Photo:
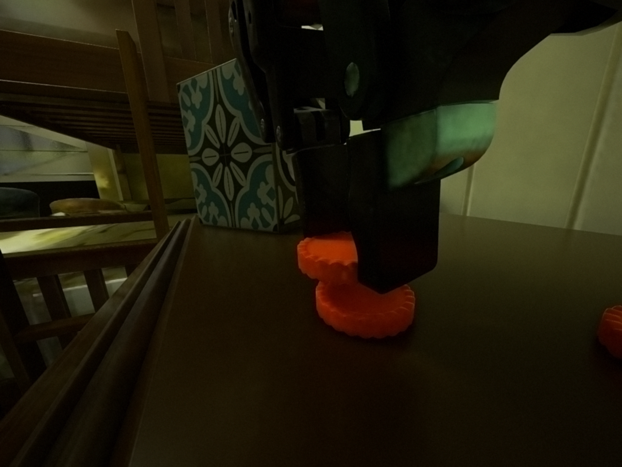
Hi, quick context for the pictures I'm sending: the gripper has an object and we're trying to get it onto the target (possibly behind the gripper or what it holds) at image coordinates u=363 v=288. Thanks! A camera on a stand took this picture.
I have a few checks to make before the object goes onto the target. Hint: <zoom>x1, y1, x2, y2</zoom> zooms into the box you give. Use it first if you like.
<zoom>220, 140, 470, 390</zoom>
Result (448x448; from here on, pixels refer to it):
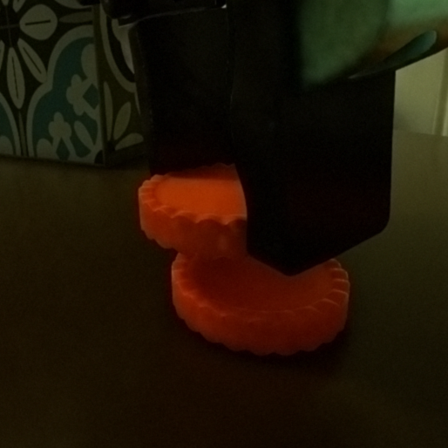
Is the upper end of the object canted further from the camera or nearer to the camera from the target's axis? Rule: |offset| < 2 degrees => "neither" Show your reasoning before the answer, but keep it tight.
Leading end at [226, 219]
10 mm back along its center line: [226, 167]
If it were straight, that would be at [226, 167]
The difference has a component of 0.2 px nearer to the camera
At about 1.41 px/mm, that's 0.2 / 1.41 = 0.1 mm
Its upper end leans asin(0.1 / 10) = 1° that way, so its leading end points further from the camera
Final answer: neither
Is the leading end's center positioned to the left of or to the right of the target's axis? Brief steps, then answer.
Leading end at [226, 219], target at [256, 266]
Gap along the axis ≈ 9.3 mm
Pushed straight on, it lands at [226, 264]
Its miss has a component of 29.9 px to the left
Scale that way ≈ 5.37 px/mm
Offset = 29.9 / 5.37 = 5.6 mm
Final answer: left
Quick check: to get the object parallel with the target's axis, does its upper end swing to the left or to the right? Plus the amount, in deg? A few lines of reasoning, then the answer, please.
Leading end at [226, 219]
10 mm back along its center line: [226, 167]
If it were straight, that would be at [226, 167]
The difference has a component of 0.8 px to the left
At about 5.65 px/mm, that's 0.8 / 5.65 = 0.1 mm
Its upper end leans asin(0.1 / 10) = 1° that way, so its leading end points to the right
Final answer: 1 degree right
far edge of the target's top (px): [254, 231]
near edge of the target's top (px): [259, 319]
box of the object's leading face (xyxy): [140, 191, 319, 262]
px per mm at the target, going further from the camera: 2.6
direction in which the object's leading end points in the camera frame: [0.05, 0.96, 0.26]
